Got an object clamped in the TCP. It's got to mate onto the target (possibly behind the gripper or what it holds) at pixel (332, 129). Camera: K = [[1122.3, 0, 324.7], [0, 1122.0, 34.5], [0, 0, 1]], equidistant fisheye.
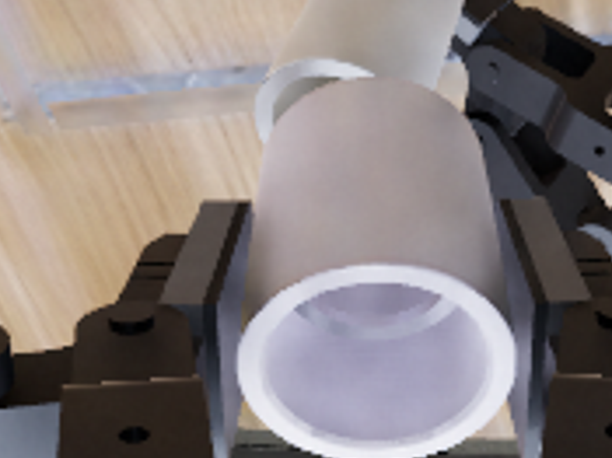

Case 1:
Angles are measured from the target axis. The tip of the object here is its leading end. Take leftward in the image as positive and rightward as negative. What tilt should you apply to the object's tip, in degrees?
-12°
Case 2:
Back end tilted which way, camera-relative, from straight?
Toward the camera.
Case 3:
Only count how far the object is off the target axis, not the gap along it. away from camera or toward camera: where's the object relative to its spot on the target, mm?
toward camera, 3.1 mm
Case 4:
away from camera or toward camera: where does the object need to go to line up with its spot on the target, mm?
away from camera, 3.1 mm
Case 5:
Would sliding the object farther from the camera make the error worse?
No
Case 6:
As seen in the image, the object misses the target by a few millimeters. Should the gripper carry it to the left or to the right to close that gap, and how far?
To the left, 8.3 mm
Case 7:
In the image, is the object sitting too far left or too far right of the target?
Right
